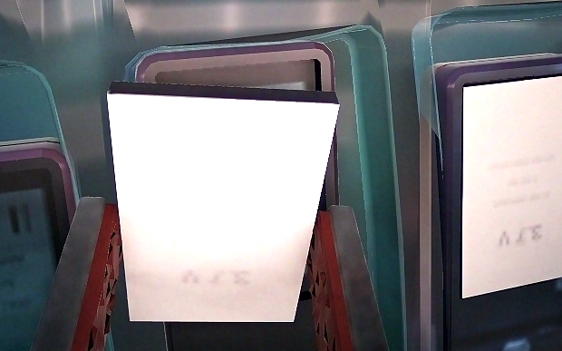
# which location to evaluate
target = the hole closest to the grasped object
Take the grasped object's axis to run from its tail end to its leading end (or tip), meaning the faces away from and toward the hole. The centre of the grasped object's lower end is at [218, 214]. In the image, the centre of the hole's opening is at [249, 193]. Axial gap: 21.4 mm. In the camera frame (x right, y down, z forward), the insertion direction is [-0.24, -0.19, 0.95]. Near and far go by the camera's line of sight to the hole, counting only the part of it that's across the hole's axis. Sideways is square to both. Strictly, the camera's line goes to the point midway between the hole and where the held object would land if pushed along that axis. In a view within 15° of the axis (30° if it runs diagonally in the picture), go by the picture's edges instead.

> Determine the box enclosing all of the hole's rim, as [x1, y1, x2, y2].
[153, 57, 330, 325]
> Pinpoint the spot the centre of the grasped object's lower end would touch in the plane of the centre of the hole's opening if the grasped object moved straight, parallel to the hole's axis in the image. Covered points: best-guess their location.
[205, 187]
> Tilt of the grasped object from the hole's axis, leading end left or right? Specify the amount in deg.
Right, 21°
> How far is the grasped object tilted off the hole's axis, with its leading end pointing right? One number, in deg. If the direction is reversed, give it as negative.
21
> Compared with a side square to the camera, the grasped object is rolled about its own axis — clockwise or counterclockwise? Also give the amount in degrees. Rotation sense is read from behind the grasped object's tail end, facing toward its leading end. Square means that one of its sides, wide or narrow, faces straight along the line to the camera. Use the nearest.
Clockwise, 2°
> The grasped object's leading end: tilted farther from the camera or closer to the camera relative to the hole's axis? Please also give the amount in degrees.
Closer, 18°
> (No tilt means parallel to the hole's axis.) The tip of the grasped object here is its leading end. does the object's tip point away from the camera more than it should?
no
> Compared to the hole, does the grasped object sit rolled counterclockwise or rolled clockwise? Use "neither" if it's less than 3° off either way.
Clockwise
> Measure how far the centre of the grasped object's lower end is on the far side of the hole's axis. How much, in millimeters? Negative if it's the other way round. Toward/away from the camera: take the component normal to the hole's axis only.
-8.1
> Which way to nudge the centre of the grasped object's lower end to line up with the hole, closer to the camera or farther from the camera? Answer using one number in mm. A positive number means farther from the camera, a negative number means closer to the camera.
8.1
